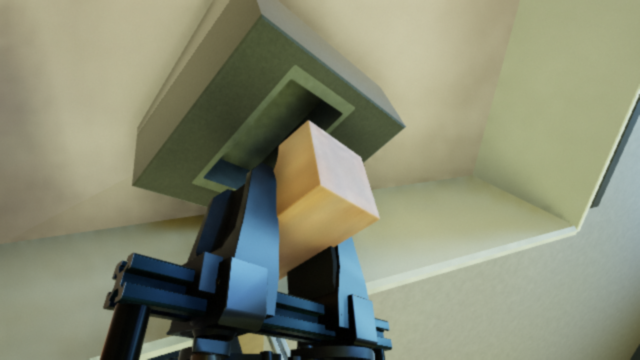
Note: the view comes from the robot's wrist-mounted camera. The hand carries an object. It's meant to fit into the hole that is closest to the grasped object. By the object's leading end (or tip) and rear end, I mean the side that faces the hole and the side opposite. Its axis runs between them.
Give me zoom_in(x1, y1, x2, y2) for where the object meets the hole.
zoom_in(160, 20, 440, 300)
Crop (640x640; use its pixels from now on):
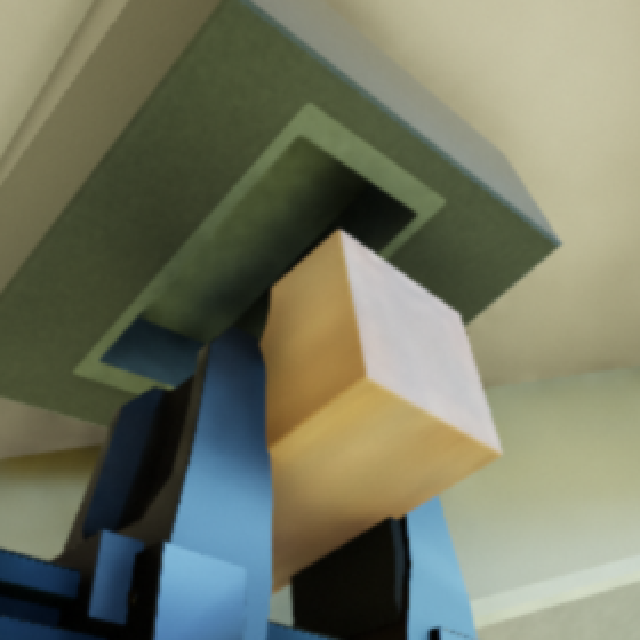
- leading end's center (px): (278, 373)
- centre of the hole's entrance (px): (255, 289)
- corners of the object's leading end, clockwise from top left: (107, 429), (339, 225), (461, 313), (234, 479)
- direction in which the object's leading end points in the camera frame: [-0.14, -0.75, 0.65]
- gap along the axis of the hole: 22 mm
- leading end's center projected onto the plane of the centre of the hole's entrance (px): (256, 288)
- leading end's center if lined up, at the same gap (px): (276, 373)
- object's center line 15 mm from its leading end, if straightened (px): (295, 441)

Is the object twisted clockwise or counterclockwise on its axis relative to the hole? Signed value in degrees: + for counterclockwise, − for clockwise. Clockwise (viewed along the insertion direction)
-2

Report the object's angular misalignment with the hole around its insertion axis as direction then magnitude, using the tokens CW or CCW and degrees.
CW 2

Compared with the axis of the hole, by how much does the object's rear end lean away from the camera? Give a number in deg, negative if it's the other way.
-2

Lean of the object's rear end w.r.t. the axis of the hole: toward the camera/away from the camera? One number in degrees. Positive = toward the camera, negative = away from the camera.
2
